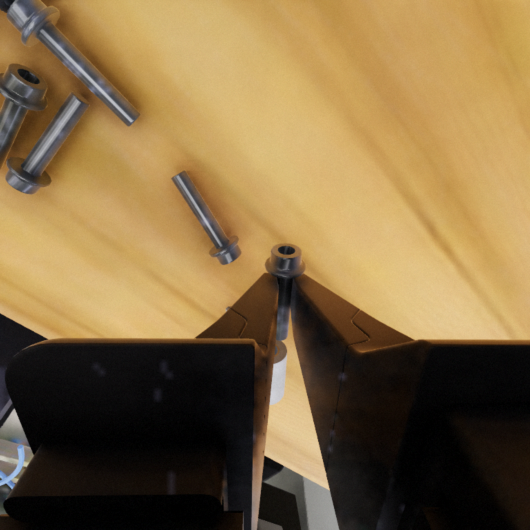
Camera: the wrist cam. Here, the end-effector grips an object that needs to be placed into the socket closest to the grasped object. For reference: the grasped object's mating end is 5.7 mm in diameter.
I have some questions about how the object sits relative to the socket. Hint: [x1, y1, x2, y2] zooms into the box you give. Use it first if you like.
[210, 250, 330, 370]
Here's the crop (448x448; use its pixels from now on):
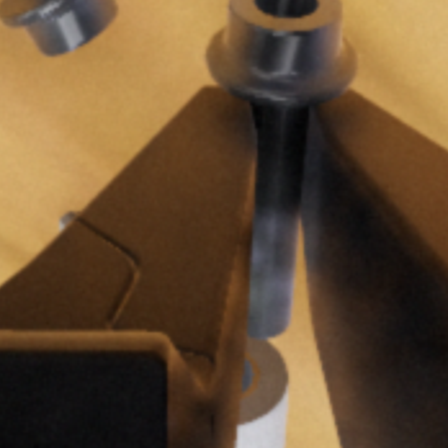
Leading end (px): (261, 320)
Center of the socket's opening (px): (220, 373)
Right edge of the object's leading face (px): (290, 322)
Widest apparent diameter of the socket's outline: 66 px
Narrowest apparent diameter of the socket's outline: 49 px
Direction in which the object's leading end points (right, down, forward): [-0.03, 0.84, 0.54]
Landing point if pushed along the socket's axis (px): (257, 390)
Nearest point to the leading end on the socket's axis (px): (223, 303)

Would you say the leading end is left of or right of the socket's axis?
Right

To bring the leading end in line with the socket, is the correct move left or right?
Left

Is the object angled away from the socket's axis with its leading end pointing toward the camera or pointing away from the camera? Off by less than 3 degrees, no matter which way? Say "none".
none

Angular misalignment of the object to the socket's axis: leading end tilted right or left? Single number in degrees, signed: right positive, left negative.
-1

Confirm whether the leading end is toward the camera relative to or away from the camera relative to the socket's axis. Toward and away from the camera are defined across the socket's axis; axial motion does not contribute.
Toward
